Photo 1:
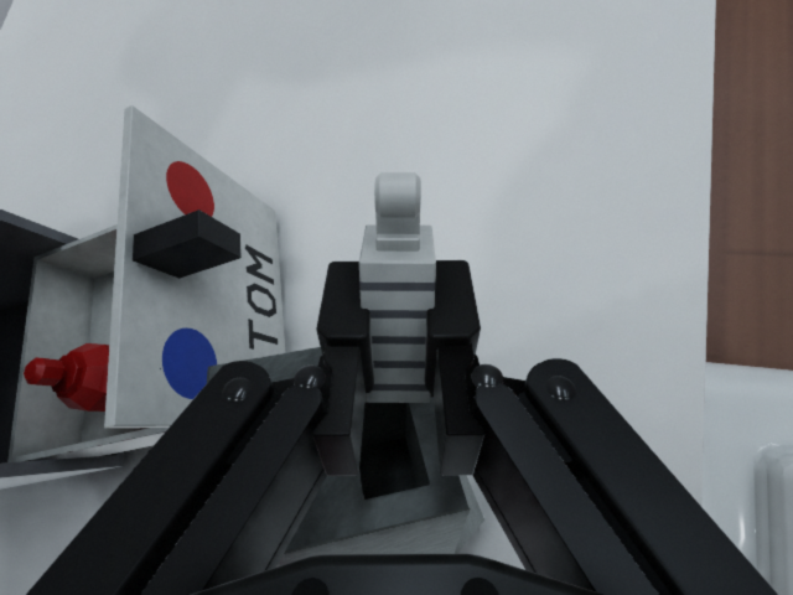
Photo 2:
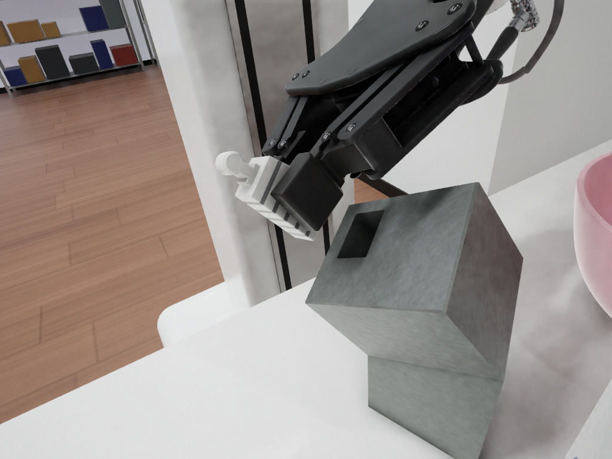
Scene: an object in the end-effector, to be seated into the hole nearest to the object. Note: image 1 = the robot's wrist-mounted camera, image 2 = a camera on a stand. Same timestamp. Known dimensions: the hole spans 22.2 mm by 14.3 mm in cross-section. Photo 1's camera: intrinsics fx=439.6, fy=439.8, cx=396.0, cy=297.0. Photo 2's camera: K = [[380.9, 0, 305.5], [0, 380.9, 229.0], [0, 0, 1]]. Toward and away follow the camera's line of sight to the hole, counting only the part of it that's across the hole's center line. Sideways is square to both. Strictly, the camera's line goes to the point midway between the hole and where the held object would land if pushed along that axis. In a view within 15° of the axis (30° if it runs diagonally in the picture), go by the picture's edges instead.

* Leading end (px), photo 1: [398, 366]
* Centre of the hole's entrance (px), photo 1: [386, 442]
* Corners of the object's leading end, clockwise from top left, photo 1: [371, 335], [426, 336], [430, 404], [364, 403]
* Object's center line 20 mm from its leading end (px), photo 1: [398, 282]
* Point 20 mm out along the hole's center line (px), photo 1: [384, 397]
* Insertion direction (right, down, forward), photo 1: [0.01, 0.68, 0.74]
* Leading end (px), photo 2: [314, 213]
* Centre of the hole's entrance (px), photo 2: [360, 234]
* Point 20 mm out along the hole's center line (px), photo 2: [330, 200]
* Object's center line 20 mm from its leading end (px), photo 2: [271, 187]
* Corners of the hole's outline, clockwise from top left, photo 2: [356, 213], [385, 209], [366, 257], [336, 258]
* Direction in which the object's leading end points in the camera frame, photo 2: [0.73, 0.40, 0.55]
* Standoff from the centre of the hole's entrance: 20.4 mm
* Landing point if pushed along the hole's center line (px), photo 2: [347, 247]
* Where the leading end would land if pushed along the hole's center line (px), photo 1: [398, 415]
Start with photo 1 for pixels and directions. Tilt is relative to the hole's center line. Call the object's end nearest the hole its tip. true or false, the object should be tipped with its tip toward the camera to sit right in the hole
false
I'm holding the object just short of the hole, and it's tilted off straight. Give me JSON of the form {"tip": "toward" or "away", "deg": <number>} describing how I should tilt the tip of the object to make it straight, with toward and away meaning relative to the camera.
{"tip": "away", "deg": 14}
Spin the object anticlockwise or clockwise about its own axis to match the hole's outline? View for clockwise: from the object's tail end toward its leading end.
Anticlockwise
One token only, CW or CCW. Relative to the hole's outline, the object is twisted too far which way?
CW
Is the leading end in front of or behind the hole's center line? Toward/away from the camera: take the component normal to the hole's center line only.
Behind
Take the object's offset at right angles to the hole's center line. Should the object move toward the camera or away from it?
toward
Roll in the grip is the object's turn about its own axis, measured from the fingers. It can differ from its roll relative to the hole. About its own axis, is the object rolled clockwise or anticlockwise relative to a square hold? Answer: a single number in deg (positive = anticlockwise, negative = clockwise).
-1
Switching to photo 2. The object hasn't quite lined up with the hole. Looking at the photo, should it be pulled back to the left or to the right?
It should be pulled back to the right.
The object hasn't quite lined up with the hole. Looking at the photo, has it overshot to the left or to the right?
It has overshot to the left.
